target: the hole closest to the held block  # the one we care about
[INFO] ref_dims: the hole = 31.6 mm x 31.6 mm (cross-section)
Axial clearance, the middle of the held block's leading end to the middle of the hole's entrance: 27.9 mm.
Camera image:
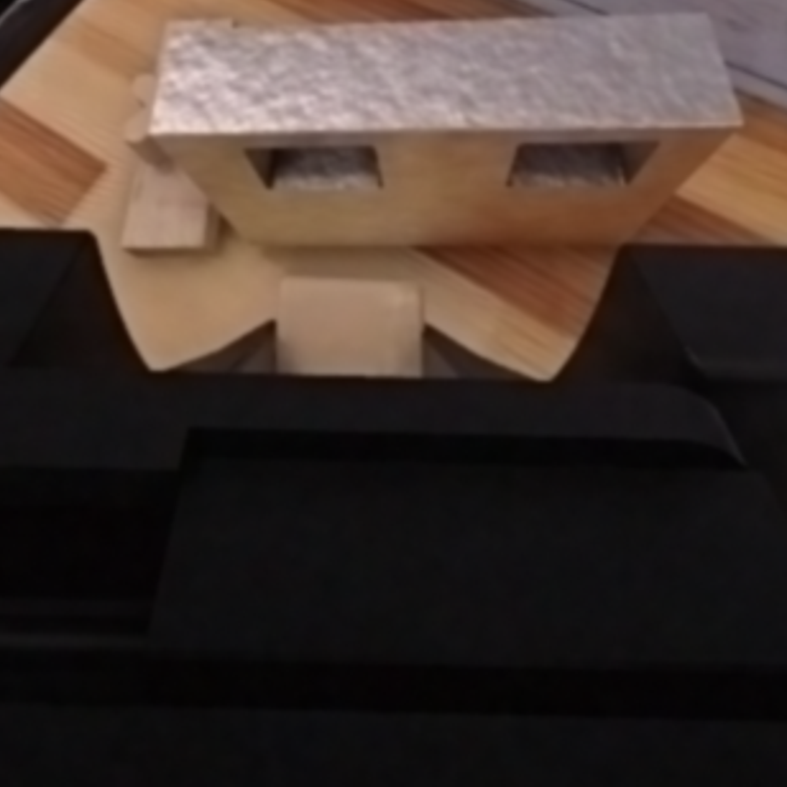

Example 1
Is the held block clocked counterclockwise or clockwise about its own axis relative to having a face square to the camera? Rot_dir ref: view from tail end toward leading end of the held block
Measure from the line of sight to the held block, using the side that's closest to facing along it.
Clockwise
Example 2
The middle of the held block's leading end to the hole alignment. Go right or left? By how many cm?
0.80 cm left
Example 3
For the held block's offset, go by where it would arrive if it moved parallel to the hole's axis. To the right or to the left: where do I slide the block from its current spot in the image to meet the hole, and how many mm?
To the left, 8.0 mm
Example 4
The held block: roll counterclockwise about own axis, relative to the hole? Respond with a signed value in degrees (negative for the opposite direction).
-12
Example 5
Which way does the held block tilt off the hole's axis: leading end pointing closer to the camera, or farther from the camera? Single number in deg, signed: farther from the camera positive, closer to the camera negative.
1
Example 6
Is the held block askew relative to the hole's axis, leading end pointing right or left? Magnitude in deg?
0°
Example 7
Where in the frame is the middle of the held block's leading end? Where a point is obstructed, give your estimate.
(346, 291)
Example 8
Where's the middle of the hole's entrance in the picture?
(316, 169)
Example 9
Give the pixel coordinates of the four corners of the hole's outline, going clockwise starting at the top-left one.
(240, 147), (375, 145), (383, 188), (267, 189)
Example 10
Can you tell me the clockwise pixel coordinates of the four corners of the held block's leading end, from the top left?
(281, 274), (425, 280), (400, 305), (278, 300)
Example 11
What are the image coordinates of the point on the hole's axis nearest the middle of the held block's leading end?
(310, 290)
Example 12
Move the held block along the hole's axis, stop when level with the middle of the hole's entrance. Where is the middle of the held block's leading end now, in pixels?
(348, 169)
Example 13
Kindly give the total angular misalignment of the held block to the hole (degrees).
1
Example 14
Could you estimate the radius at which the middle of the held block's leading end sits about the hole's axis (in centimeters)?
0.80
